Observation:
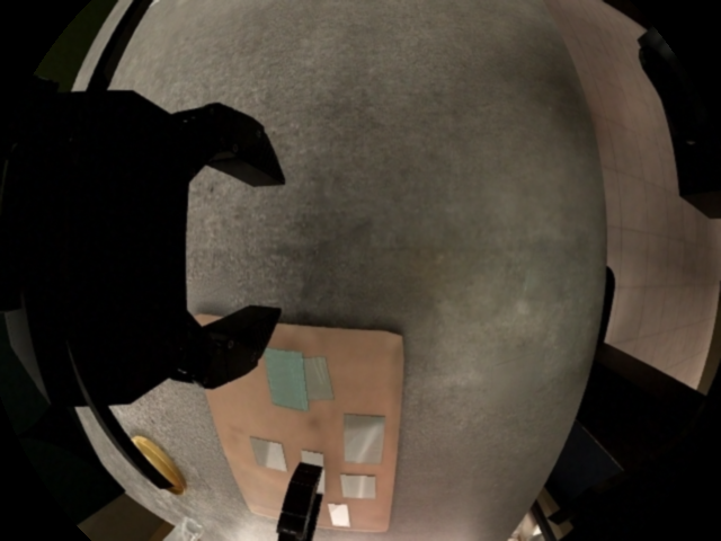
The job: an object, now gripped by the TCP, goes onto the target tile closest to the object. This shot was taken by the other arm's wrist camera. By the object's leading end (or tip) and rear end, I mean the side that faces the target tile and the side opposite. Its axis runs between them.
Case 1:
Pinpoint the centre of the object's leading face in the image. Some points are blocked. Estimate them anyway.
(314, 479)

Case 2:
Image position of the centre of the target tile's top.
(313, 473)

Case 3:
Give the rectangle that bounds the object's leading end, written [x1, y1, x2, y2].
[301, 463, 324, 492]

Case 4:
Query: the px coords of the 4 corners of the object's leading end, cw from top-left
(301, 463), (324, 468), (324, 492), (304, 488)

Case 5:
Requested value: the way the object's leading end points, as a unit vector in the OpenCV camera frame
[0.08, -0.31, 0.95]

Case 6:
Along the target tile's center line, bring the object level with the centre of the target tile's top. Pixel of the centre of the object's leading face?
(316, 473)

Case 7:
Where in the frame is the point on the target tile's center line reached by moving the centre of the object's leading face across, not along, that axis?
(311, 480)

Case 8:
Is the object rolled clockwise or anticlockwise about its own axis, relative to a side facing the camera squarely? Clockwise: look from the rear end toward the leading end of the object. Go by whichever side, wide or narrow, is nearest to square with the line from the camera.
Anticlockwise

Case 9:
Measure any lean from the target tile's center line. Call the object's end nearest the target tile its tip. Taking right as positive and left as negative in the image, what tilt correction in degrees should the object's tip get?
5°

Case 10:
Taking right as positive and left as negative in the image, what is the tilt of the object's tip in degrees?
-5°

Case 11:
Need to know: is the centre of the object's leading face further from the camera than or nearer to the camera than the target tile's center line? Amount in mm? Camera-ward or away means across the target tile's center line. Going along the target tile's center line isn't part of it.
Can't tell exactly from this view: somewhere between 6.0 mm nearer and 6.0 mm further. A closer look or another angle would help.

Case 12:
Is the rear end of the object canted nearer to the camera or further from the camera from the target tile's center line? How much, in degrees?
12 degrees further

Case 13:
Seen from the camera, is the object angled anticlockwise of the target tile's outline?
No

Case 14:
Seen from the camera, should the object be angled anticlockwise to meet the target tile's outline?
Yes
